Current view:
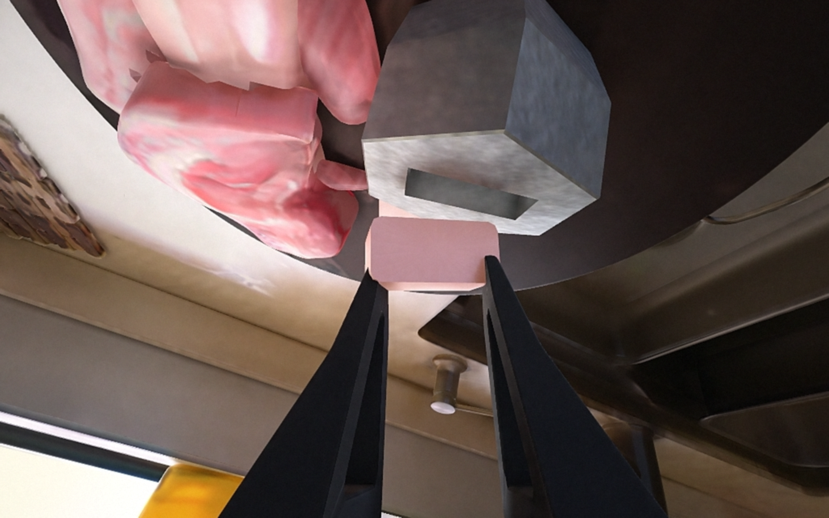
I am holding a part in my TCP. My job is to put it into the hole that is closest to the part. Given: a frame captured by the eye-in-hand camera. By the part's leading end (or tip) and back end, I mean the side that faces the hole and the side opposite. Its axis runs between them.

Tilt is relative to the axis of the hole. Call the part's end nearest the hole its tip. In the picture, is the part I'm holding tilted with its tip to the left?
Yes

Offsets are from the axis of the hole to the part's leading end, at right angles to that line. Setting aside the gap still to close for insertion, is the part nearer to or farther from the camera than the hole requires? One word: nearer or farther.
farther

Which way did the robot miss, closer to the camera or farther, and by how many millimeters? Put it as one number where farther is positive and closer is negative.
+2.9 mm

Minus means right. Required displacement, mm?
-9.8 mm

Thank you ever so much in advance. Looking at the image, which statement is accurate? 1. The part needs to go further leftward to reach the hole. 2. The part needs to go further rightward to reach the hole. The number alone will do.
2
